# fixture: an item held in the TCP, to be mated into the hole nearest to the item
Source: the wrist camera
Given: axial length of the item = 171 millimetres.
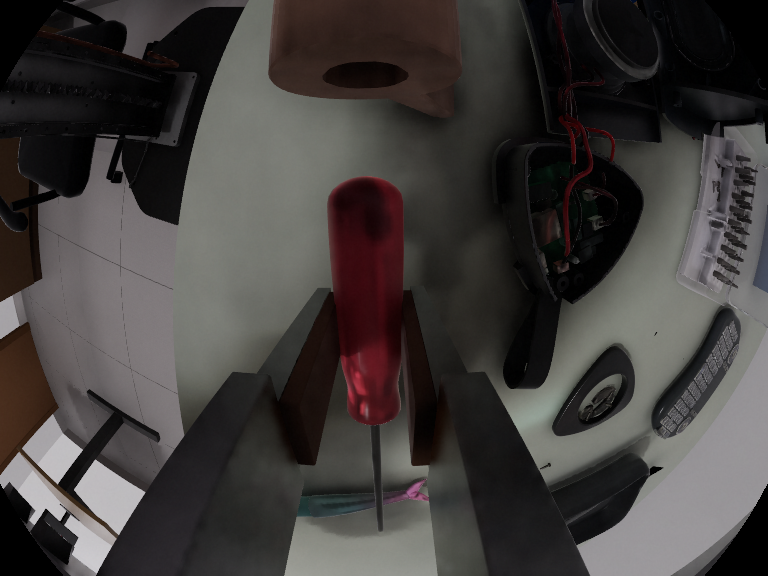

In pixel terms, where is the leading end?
(364,176)
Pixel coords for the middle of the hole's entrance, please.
(365,76)
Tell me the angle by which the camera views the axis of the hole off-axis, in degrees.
70.3°
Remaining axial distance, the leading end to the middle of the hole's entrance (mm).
25.3 mm
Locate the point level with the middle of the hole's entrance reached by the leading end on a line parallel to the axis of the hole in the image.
(363,73)
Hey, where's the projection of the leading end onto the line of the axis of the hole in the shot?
(366,176)
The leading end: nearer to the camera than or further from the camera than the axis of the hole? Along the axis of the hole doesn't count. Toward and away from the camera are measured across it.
Nearer
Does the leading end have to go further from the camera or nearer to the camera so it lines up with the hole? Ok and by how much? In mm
Further, 2.2 mm
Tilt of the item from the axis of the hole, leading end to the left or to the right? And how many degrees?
Left, 0.3°
